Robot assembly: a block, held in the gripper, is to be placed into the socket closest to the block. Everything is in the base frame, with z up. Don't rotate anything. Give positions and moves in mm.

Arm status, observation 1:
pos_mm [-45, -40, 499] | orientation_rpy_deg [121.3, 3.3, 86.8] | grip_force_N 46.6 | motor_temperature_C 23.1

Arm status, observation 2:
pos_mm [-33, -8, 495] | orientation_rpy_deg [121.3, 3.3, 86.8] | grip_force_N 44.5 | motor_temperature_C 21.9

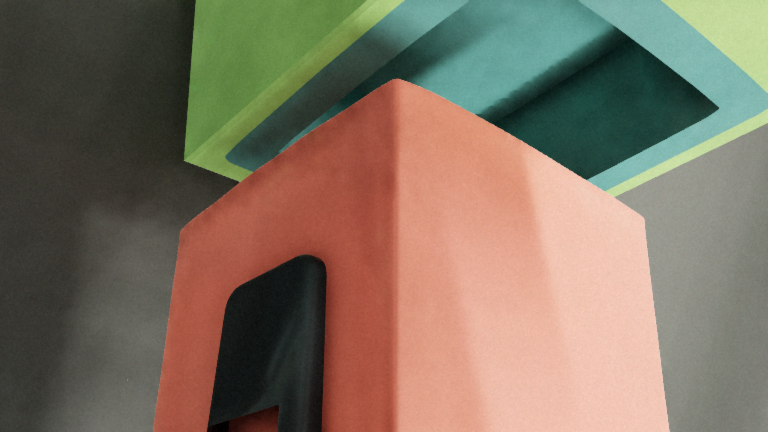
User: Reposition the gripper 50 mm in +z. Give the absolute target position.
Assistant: [-33, -8, 545]
